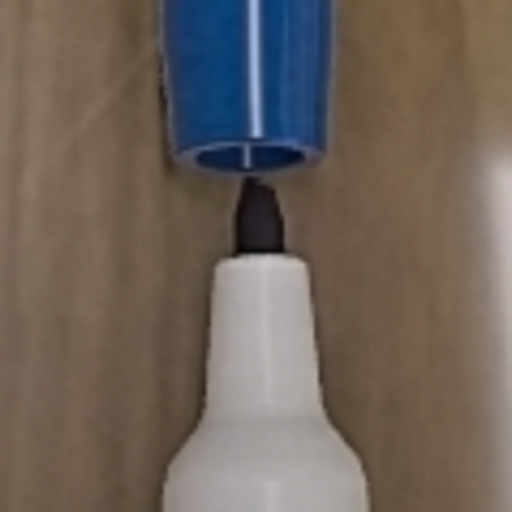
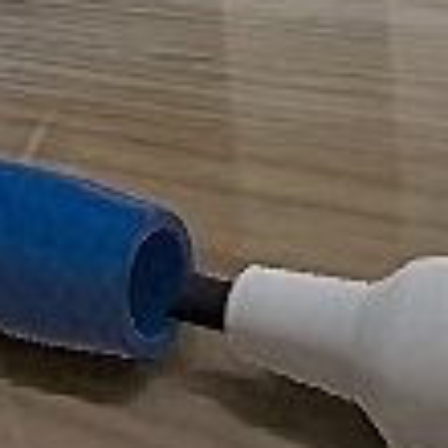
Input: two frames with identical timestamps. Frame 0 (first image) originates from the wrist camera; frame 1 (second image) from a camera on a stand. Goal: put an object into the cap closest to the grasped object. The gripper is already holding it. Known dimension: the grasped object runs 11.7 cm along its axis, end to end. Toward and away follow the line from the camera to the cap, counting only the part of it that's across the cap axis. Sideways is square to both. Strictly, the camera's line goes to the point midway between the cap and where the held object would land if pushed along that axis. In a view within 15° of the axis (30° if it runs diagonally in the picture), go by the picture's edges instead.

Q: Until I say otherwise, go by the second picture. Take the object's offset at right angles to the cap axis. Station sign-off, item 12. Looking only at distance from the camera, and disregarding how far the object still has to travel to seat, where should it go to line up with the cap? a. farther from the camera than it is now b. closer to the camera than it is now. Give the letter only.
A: b

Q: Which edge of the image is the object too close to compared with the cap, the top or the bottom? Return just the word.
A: bottom

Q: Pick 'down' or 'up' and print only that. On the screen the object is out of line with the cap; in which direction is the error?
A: down
